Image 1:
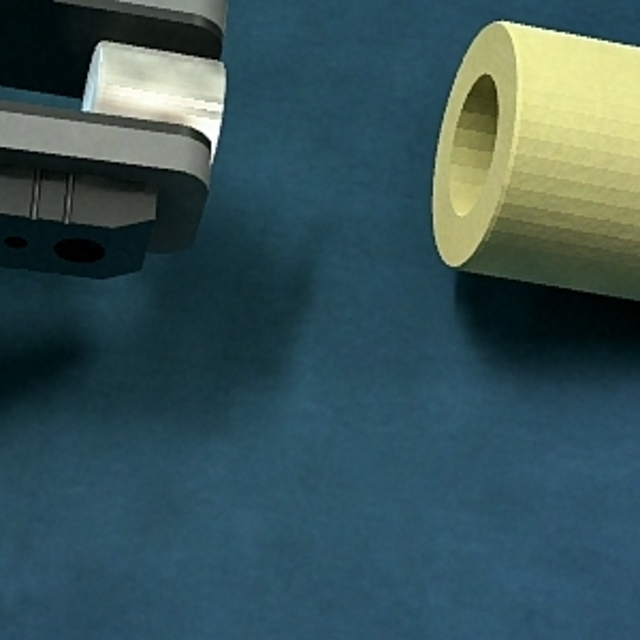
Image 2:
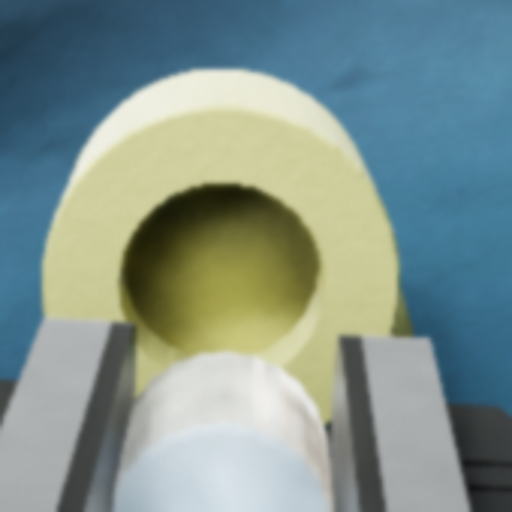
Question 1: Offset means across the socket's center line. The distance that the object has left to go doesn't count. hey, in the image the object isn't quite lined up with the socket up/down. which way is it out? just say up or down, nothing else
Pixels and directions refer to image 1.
down
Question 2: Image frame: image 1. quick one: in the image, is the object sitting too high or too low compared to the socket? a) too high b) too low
b
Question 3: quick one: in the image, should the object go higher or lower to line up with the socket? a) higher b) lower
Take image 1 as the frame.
a
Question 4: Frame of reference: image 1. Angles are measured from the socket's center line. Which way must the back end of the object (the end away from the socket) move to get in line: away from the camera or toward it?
Toward it
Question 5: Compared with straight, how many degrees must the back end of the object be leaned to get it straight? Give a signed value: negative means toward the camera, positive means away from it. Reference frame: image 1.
-3°
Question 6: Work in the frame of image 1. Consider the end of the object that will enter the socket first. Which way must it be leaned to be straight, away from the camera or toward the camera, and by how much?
Away from the camera, 3°
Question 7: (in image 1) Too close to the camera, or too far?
Too far.
